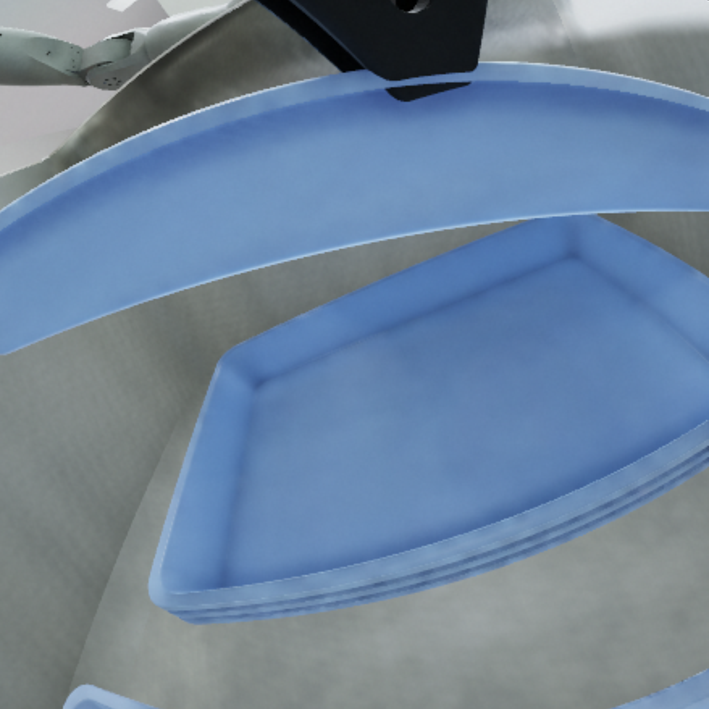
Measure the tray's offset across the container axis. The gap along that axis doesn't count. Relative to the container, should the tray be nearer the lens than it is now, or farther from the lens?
Nearer
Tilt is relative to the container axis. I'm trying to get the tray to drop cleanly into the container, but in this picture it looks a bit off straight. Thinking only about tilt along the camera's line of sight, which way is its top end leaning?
Away from the camera
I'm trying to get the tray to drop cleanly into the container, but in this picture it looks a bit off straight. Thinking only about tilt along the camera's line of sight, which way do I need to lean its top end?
Toward the camera
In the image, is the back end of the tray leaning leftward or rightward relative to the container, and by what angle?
Rightward, 12.6°
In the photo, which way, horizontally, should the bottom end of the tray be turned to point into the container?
Right
